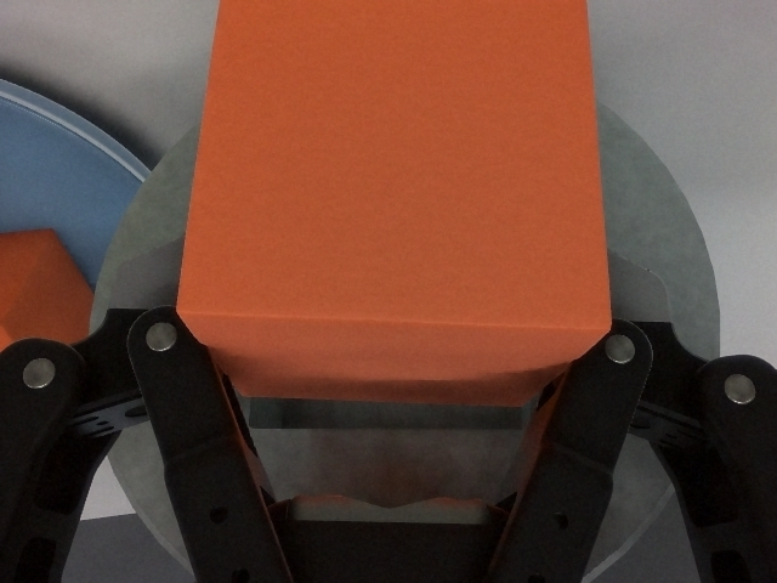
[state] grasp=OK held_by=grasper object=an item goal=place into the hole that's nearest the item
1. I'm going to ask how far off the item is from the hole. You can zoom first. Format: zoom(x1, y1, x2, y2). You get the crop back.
zoom(220, 70, 690, 540)
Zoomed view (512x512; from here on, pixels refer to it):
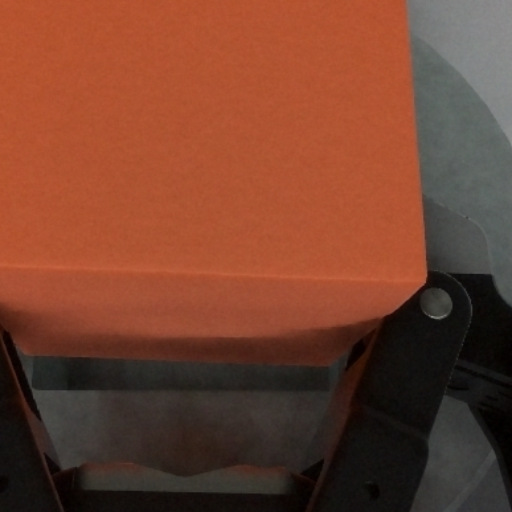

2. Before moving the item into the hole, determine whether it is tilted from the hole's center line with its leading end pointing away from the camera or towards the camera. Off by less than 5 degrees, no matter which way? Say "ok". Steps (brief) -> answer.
Leading end at (183, 219)
50 mm back along its center line: (194, 99)
If it were straight, that would be at (147, 94)
The difference has a component of 15.5 px towards the camera
At about 5.59 px/mm, that's 15.5 / 5.59 = 2.8 mm
Its rear end leans asin(2.8 / 50) = 3° that way, so its leading end points away from the camera
Answer: ok

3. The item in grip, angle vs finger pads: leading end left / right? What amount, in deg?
0 degrees

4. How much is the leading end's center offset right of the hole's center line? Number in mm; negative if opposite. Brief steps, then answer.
Leading end at (183, 219), hole at (185, 246)
Gap along the axis ≈ 15.3 mm
Pushed straight in, it lands at (190, 245)
Its miss has a component of 5.4 px right
Scale that way ≈ 4.33 px/mm
Offset = 5.4 / 4.33 = 1.2 mm
Answer: 1.2

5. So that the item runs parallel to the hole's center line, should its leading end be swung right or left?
right

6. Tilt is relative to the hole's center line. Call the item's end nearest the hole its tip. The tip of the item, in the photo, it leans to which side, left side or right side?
left

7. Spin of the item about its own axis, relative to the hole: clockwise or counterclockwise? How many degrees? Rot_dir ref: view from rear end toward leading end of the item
1 degree clockwise

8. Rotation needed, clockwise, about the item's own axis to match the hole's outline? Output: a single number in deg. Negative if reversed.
-1

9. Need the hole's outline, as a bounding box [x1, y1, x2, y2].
[30, 115, 339, 391]

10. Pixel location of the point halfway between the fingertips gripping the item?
(189, 70)
